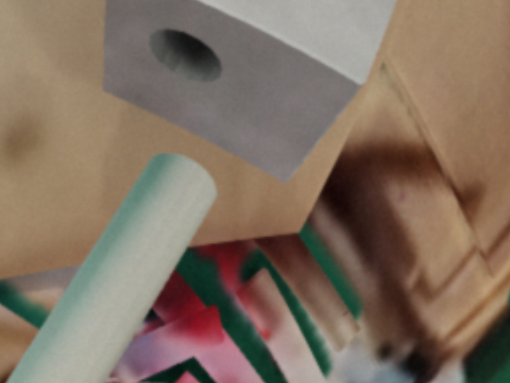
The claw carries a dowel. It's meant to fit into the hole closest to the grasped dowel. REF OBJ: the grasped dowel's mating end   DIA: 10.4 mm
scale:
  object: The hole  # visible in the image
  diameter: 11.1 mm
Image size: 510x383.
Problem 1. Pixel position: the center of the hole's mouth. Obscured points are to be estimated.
(185,56)
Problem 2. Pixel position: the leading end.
(186,174)
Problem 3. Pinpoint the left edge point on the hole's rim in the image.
(148,37)
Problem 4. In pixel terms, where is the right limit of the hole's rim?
(220,75)
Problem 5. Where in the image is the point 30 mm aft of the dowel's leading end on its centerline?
(78,347)
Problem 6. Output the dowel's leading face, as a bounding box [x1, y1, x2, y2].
[152, 148, 220, 199]
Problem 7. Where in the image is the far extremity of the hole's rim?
(177,74)
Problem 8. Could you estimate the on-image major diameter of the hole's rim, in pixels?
81 px
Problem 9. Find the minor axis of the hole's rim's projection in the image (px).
41 px
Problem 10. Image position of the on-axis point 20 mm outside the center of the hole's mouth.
(124,164)
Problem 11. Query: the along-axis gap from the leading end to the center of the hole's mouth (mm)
15.0 mm
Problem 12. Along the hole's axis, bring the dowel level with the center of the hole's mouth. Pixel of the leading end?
(227,96)
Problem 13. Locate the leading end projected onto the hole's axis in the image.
(140,134)
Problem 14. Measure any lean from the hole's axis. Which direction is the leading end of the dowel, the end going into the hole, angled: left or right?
right
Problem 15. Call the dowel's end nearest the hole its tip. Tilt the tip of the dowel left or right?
Left
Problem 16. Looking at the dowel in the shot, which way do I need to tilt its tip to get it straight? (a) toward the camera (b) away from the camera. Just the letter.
a
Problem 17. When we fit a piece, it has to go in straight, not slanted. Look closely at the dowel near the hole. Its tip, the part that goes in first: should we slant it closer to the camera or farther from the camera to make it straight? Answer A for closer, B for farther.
A
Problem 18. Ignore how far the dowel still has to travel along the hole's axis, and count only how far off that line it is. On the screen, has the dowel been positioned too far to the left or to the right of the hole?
It has been positioned too far to the right.
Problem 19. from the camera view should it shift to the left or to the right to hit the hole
to the left
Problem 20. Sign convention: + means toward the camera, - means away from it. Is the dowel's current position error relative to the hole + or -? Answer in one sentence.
The error is -.
